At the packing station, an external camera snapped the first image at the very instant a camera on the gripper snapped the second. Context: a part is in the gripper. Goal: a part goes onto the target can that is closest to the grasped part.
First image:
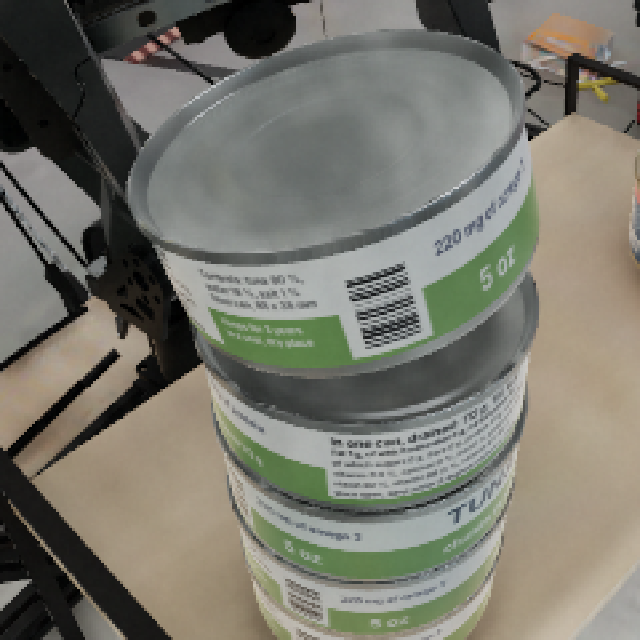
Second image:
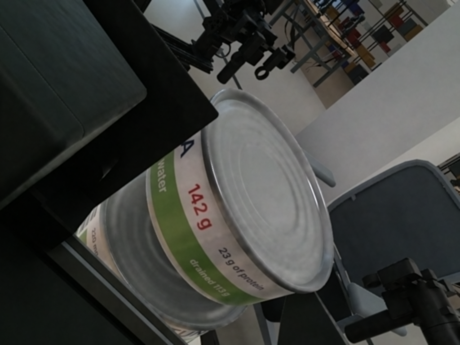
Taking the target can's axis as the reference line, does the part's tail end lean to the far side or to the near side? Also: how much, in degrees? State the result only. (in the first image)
1° to the far side
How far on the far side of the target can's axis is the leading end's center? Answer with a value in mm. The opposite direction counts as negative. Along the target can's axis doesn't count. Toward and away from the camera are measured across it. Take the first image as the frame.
-4.4
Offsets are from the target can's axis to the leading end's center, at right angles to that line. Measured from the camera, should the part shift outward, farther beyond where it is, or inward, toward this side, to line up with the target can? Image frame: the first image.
Outward
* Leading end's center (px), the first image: (360, 252)
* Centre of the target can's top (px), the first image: (363, 293)
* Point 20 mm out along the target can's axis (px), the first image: (359, 226)
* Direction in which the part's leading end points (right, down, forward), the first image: [0.37, 0.68, 0.63]
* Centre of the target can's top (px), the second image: (190, 232)
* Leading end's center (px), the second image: (216, 211)
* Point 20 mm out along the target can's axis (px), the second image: (217, 211)
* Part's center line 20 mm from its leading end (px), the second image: (250, 195)
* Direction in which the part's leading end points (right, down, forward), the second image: [-0.76, 0.40, 0.51]
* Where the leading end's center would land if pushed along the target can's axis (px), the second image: (195, 228)
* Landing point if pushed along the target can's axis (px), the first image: (363, 305)
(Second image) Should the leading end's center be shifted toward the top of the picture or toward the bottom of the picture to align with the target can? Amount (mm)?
0.2 mm down
